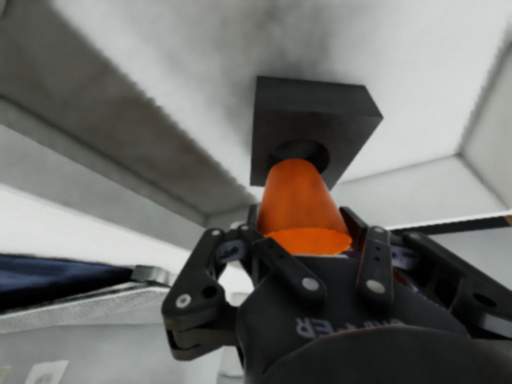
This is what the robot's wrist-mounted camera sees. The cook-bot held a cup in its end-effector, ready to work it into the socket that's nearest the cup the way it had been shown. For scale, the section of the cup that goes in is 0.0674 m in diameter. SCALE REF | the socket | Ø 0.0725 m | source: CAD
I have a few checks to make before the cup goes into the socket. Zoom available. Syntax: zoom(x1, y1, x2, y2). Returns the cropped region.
zoom(170, 80, 360, 270)
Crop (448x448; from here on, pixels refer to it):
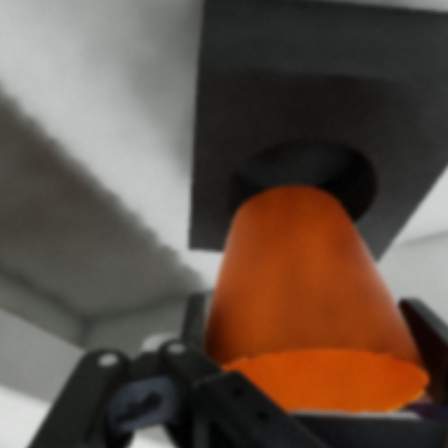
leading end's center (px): x=287, y=224
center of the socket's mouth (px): x=299, y=198
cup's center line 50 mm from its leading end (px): x=298, y=320
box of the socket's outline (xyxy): [225, 138, 377, 242]
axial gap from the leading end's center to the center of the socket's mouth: 18.6 mm
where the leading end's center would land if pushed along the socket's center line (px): x=284, y=194

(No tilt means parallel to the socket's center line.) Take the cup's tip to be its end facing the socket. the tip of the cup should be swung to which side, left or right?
right
